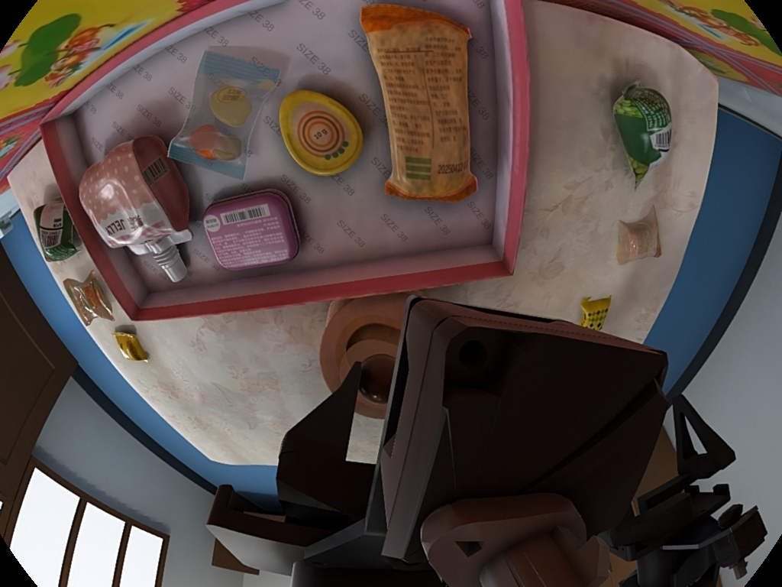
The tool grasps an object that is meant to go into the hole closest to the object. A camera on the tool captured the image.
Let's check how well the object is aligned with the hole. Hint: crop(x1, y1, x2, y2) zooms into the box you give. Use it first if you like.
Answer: crop(300, 270, 460, 430)
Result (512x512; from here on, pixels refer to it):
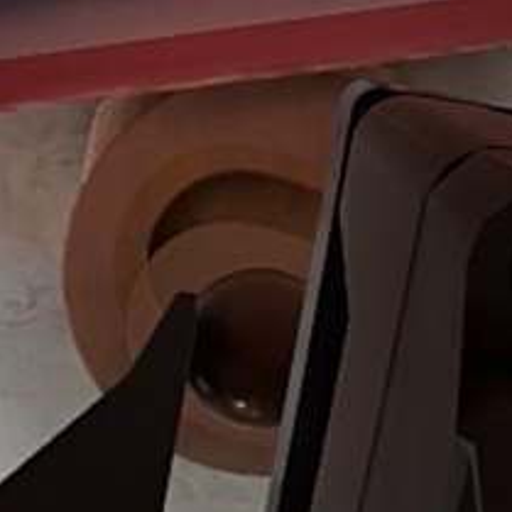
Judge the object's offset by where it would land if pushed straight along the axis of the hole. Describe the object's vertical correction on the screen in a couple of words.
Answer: Move it up
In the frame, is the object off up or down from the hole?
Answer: down
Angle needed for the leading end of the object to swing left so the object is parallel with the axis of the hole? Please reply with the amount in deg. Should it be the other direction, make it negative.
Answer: +1
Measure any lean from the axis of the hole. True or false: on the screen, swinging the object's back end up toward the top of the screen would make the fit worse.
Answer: False
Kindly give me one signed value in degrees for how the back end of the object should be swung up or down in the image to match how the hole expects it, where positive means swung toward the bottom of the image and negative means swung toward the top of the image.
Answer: -6°
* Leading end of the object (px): (269,336)
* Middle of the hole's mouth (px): (276,280)
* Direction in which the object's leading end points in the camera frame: [-0.08, -0.10, 0.99]
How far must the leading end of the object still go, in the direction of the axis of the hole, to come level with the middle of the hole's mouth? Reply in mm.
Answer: Hard to tell from nearly end-on: about 15 to 36 mm. A side view would help.
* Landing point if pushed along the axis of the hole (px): (261,308)
